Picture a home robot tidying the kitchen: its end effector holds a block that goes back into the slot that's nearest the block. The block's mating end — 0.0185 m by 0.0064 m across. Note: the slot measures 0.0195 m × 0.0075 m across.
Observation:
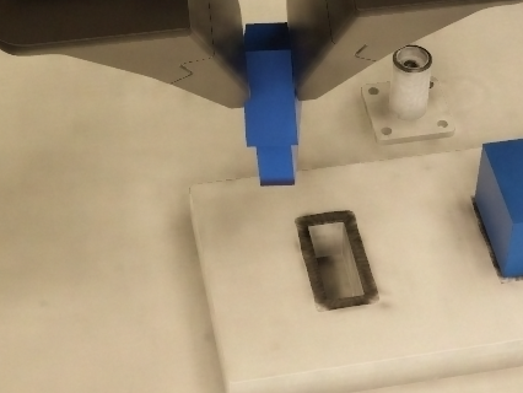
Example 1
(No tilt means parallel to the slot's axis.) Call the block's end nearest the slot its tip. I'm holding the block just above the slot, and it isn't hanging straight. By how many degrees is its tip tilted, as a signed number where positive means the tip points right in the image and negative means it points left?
6.1°
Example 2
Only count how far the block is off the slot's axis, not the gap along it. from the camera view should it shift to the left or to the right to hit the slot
to the right
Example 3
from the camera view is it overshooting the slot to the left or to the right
to the left
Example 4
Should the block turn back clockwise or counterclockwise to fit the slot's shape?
counterclockwise
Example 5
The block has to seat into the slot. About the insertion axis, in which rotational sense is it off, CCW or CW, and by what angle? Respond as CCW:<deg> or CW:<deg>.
CW:13.7
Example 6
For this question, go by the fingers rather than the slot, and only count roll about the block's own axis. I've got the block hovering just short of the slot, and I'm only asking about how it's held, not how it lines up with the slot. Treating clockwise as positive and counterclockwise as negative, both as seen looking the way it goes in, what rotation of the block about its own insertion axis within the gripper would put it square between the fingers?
-8.0°
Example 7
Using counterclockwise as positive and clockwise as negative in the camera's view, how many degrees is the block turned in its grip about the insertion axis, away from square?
-8.0°
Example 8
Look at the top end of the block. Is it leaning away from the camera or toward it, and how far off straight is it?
Away from the camera, 11.2 degrees
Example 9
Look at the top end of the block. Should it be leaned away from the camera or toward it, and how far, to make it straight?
Toward the camera, 11.2 degrees
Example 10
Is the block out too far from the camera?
Yes
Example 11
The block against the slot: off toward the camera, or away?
away
